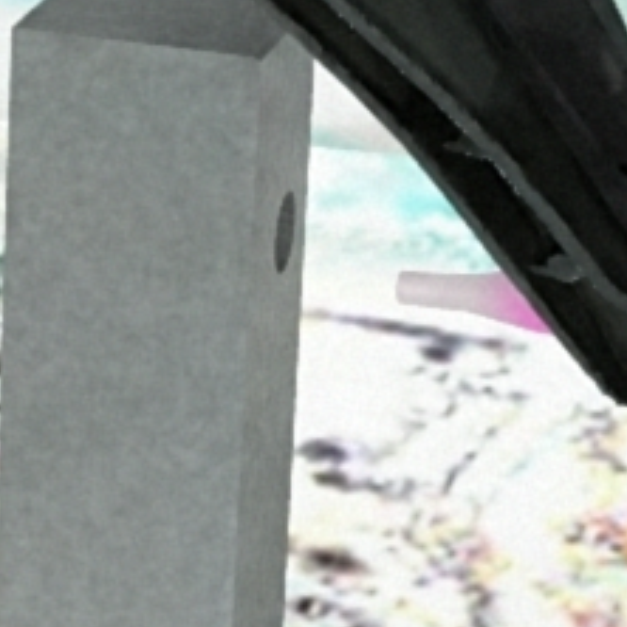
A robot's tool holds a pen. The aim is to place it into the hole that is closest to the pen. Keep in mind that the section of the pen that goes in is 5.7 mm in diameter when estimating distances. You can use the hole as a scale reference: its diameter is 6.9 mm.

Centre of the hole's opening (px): [285, 232]
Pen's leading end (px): [400, 287]
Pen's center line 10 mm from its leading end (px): [516, 297]
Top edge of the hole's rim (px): [290, 190]
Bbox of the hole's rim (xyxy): [274, 190, 295, 274]
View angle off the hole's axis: 77.8°
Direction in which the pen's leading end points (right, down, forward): [-0.97, -0.07, 0.22]
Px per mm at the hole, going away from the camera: 2.6

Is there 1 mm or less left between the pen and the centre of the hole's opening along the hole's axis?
No
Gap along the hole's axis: 9.7 mm
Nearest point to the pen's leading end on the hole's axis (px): [399, 246]
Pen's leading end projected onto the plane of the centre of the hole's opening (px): [286, 272]

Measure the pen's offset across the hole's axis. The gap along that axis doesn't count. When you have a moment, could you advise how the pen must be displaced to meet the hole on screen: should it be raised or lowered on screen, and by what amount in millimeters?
Raised, 3.3 mm

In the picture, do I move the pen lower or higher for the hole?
Move it higher in the picture.

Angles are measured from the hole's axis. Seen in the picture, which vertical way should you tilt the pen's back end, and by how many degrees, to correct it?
Down, 2.4°
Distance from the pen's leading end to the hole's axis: 4.3 mm
